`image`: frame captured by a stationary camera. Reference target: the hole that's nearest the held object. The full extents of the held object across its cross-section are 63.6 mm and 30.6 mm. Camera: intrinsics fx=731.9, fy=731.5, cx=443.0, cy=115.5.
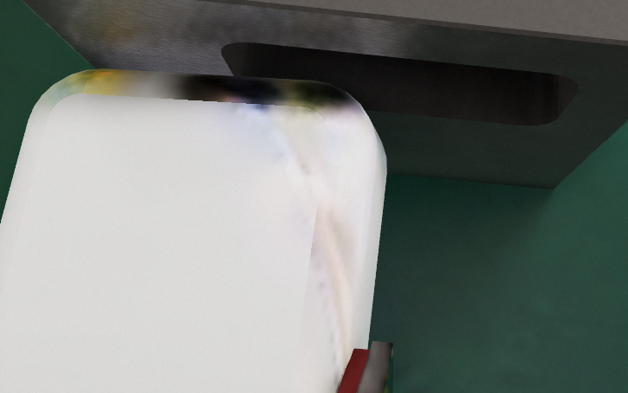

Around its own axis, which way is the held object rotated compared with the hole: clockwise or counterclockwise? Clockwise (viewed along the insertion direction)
Counterclockwise

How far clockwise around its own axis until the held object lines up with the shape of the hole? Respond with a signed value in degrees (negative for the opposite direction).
8

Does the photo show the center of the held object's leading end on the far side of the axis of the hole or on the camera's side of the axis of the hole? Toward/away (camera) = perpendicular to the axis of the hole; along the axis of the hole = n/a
Far side

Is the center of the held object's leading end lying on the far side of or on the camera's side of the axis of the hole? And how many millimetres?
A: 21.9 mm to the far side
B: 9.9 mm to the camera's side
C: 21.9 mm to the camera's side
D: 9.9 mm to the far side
D

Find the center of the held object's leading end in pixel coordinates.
(227, 92)

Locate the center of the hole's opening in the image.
(400, 88)

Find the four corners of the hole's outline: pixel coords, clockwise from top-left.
(211, 38), (588, 77), (550, 128), (246, 97)

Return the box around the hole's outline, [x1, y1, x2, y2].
[211, 38, 588, 128]

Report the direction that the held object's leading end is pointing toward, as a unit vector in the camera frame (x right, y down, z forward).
[0.08, -0.95, 0.30]

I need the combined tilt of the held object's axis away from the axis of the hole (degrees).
0
